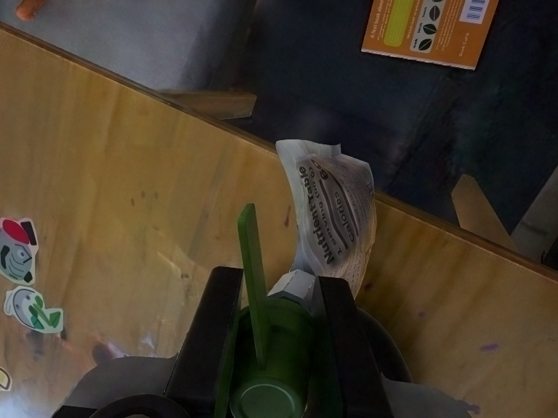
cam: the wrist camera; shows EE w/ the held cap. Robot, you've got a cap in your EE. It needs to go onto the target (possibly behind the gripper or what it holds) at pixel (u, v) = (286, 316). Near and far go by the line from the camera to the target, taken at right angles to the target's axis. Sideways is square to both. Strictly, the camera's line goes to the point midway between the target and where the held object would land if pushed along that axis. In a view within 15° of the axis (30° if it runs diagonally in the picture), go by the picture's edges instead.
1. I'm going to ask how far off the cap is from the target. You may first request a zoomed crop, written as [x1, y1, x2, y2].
[190, 238, 370, 418]
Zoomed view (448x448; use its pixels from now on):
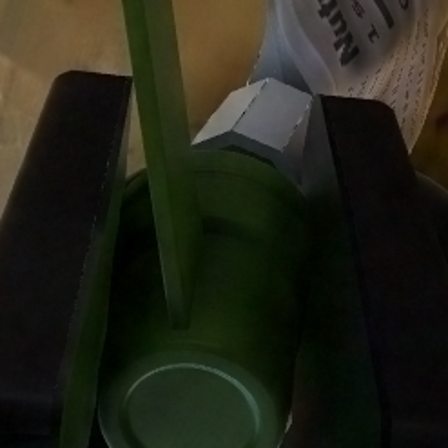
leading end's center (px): [215, 238]
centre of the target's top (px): [239, 195]
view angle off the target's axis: 34.5 degrees
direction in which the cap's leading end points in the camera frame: [0.09, -0.29, 0.95]
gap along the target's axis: 4.2 mm
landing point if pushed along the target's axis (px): [230, 213]
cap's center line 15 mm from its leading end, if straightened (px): [148, 351]
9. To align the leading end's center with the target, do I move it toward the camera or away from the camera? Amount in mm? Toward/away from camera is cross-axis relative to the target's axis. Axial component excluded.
toward, 2.2 mm
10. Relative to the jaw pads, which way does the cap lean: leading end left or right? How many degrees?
right, 4.8 degrees
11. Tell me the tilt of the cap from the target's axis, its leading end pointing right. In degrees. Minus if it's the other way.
-13.0
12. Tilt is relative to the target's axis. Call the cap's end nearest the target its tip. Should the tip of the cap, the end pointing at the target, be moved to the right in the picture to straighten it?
Yes
